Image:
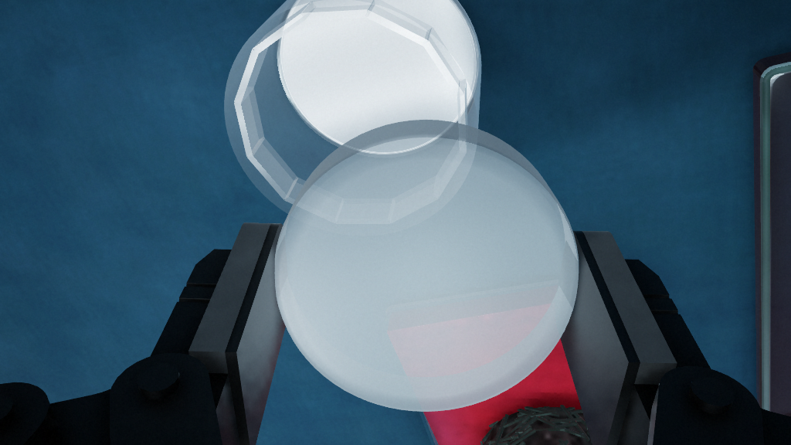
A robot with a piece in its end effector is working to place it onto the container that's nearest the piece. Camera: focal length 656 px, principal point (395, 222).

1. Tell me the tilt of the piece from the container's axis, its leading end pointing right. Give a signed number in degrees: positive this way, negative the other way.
-3
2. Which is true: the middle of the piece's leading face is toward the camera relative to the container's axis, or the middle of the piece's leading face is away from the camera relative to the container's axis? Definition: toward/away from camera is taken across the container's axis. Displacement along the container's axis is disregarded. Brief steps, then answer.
Leading end at (424, 258), container at (350, 128)
Gap along the axis ≈ 17.1 mm
Pushed straight on, it lands at (431, 211)
Its miss has a component of 58.2 px away from the camera
Scale that way ≈ 4.18 px/mm
Offset = 58.2 / 4.18 = 13.9 mm
Answer: away
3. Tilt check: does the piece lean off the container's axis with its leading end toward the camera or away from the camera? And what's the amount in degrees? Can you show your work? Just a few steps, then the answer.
Leading end at (424, 258)
10 mm back along its center line: (425, 280)
If it were straight, that would be at (419, 290)
The difference has a component of 10.4 px toward the camera
At about 4.36 px/mm, that's 10.4 / 4.36 = 2.4 mm
Its back end leans asin(2.4 / 10) = 14° that way, so its leading end points away from the camera
Answer: away, 14°
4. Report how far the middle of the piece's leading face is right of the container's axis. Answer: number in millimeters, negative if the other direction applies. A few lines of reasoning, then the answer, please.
Leading end at (424, 258), container at (350, 128)
Gap along the axis ≈ 17.1 mm
Pushed straight on, it lands at (431, 211)
Its miss has a component of 100.0 px right
Scale that way ≈ 4.8 px/mm
Offset = 100.0 / 4.8 = 20.8 mm
Answer: 20.8
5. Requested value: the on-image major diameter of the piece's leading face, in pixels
280 px
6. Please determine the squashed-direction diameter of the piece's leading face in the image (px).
256 px
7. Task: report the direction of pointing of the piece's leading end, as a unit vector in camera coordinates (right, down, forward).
[0.02, -0.35, 0.93]
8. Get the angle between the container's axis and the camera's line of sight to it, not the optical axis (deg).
28°
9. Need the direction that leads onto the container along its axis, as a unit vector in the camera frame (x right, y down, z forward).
[0.13, -0.55, 0.83]
